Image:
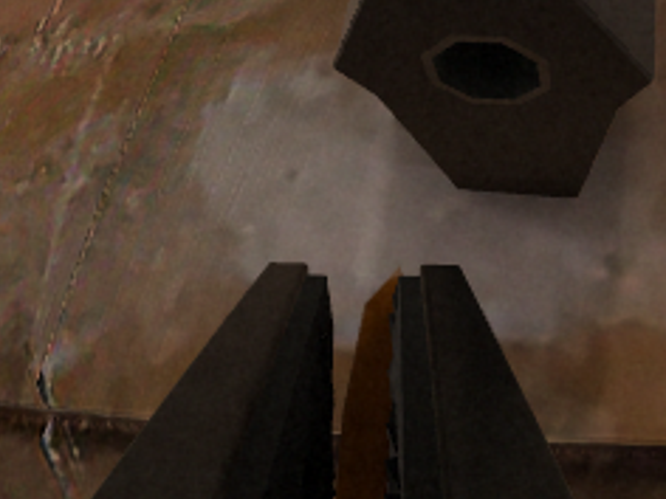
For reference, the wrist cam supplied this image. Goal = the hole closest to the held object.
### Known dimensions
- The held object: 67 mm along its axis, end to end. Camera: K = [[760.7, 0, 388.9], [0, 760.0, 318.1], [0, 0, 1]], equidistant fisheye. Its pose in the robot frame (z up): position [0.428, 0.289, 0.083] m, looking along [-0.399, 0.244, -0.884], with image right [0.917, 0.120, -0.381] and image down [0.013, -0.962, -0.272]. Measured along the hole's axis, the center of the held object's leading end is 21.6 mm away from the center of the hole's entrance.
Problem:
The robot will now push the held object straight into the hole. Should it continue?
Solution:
Not yet. Tilt the held object's tail end 4.5° to the near side, pivoting on its leading end. Move the held object 6 mm right and 8 mm to the near side. Then slide it straight in.
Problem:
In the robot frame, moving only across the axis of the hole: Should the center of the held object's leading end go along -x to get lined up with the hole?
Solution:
no
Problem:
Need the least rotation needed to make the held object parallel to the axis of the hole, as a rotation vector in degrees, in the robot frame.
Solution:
[-4, 0, 2]
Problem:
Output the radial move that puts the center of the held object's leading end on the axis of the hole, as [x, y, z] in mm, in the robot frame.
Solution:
[8.6, -0.6, 5.3]
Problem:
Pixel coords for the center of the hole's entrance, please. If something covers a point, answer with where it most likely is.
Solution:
(486, 72)
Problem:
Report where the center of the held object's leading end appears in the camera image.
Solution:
(399, 265)
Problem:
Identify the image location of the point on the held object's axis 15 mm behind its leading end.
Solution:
(375, 398)
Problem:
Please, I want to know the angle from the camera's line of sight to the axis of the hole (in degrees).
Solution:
57.9
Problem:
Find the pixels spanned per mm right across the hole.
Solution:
9.0
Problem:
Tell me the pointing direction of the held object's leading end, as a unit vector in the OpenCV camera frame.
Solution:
[0.17, -0.97, 0.14]
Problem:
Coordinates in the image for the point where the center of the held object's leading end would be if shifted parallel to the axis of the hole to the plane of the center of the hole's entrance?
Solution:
(430, 98)
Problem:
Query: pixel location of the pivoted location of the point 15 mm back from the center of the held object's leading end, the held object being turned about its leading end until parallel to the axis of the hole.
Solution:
(375, 397)
